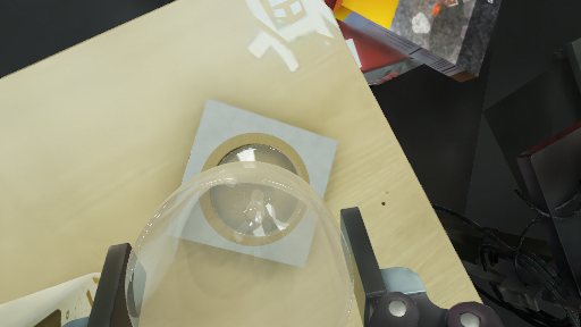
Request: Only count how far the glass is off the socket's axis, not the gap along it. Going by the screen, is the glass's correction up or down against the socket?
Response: The correction is up on the screen.

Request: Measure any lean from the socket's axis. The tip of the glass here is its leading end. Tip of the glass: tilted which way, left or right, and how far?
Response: 13° to the right

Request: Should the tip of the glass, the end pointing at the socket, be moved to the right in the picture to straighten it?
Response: No

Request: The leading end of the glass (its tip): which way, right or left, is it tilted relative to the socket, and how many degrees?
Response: Right, 13°

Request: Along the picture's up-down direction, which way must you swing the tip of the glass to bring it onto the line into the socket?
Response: Downward
